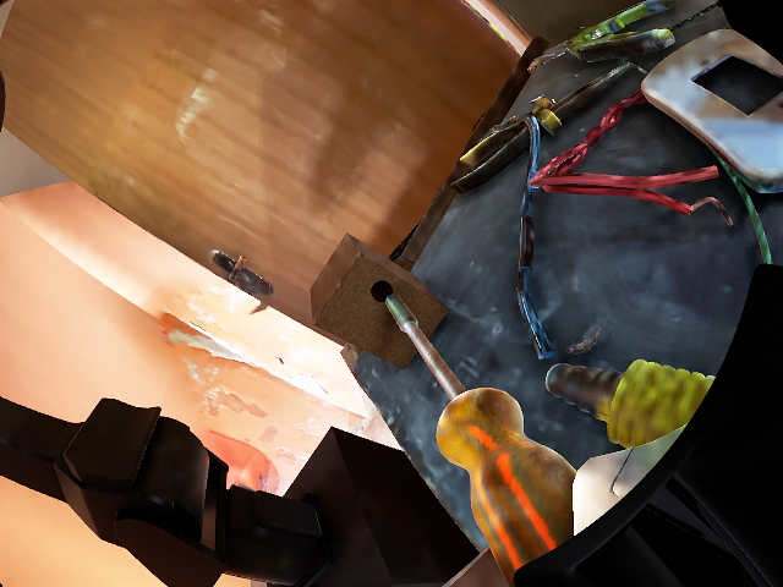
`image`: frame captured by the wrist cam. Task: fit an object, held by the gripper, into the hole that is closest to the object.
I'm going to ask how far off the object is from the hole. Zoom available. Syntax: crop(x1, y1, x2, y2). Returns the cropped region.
crop(330, 240, 460, 370)
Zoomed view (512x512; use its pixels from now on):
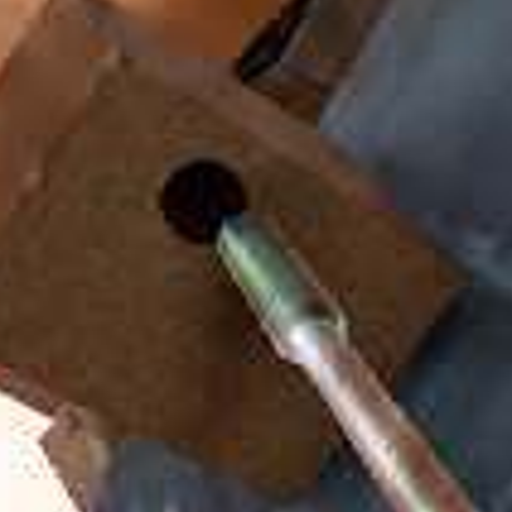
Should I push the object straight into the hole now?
No. Swing the object's tail end 2° toward the bottom of the picture, pivoting on its leading end. Shift the object 6.0 mm left and 6.0 mm toward the top of the picture. Then guide it straight in.
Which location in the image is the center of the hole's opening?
(204, 203)
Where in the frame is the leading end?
(248, 240)
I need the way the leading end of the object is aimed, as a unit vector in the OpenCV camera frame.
[-0.23, -0.33, 0.92]
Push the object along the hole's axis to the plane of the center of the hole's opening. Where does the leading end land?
(247, 239)
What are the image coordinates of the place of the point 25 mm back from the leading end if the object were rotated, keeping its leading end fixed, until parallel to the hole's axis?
(301, 319)
